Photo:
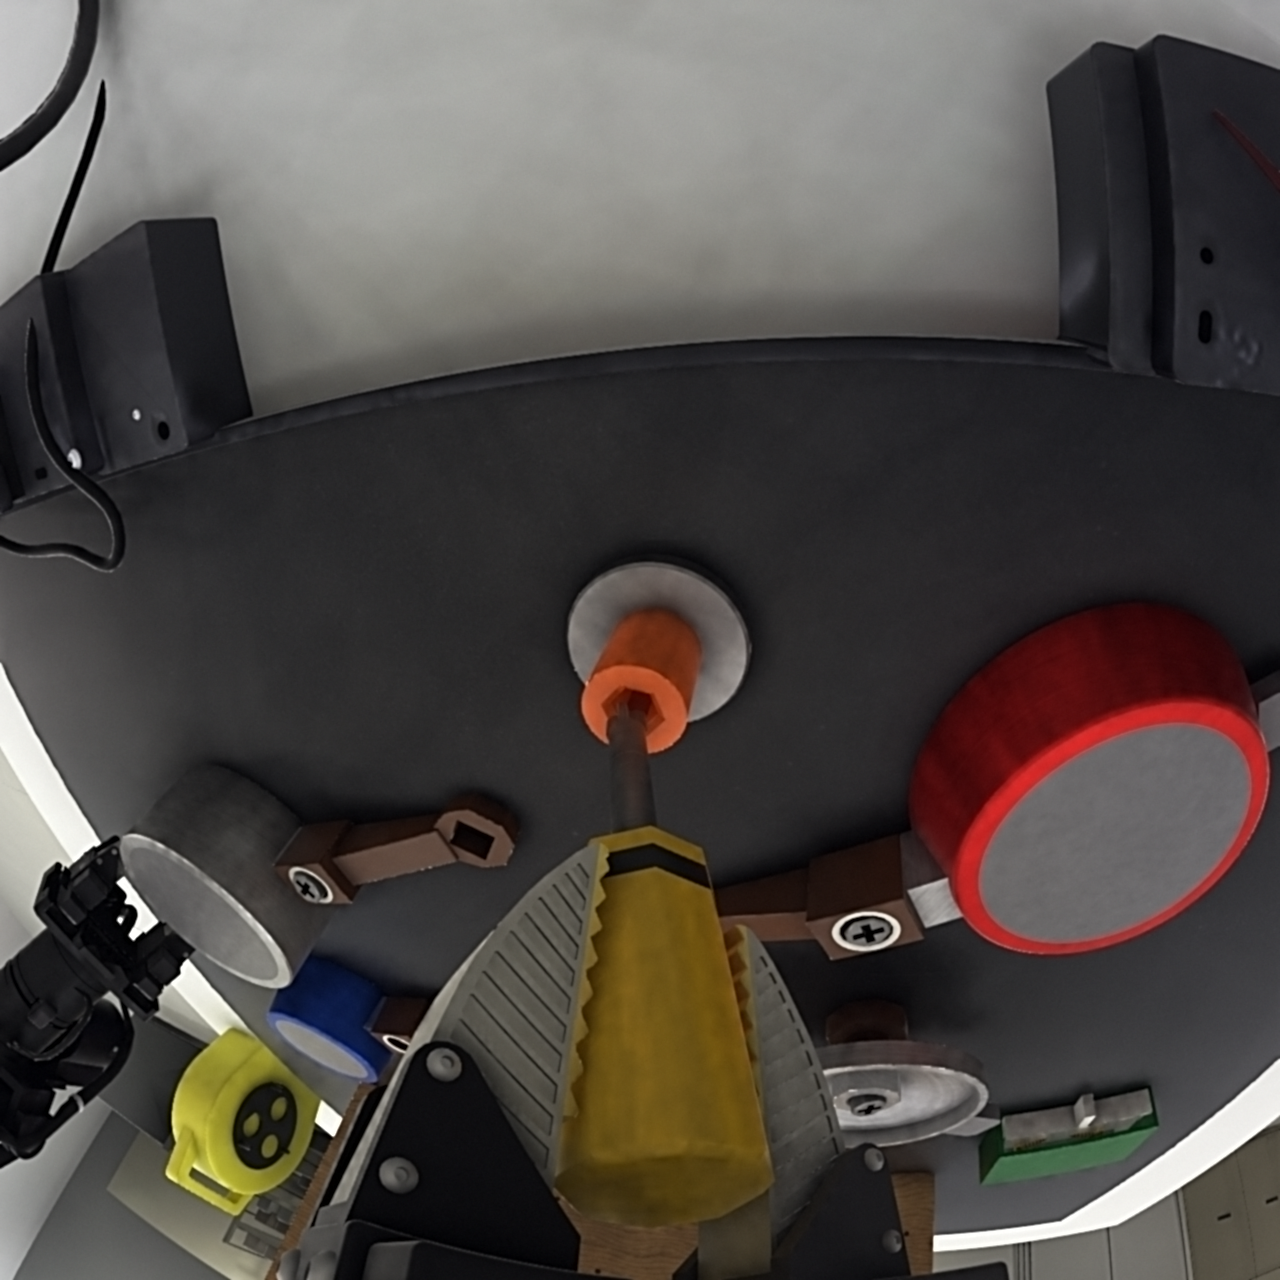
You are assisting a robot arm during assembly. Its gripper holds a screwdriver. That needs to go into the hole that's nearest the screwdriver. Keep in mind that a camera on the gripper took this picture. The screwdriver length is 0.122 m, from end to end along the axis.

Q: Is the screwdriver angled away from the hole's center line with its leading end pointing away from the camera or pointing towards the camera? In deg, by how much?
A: 14° away
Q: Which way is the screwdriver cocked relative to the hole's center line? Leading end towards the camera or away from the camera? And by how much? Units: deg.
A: 14° away
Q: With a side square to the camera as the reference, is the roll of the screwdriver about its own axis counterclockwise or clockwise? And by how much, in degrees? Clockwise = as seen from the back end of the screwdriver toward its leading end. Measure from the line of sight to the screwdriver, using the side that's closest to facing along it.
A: 34° clockwise
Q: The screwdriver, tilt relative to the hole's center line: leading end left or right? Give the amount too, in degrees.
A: 11° left
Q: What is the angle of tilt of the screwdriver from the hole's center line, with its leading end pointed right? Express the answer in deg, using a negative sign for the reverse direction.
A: -11
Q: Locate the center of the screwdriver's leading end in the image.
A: x=625, y=715
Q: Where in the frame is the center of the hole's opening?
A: x=632, y=712
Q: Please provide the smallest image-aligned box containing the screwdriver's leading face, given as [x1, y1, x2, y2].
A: [605, 697, 645, 733]
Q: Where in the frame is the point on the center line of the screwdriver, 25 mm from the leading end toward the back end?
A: x=629, y=765
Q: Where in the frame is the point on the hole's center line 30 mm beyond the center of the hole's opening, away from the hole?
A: x=604, y=789
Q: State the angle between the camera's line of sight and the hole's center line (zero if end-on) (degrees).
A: 38
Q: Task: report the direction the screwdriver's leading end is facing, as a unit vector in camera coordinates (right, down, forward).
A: [-0.05, -0.34, 0.94]
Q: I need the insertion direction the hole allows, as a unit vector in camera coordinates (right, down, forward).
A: [0.20, -0.49, 0.85]
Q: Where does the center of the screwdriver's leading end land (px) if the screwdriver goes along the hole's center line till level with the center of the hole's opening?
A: x=627, y=711
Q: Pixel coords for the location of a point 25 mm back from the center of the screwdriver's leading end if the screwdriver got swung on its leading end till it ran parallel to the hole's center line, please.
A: x=601, y=779
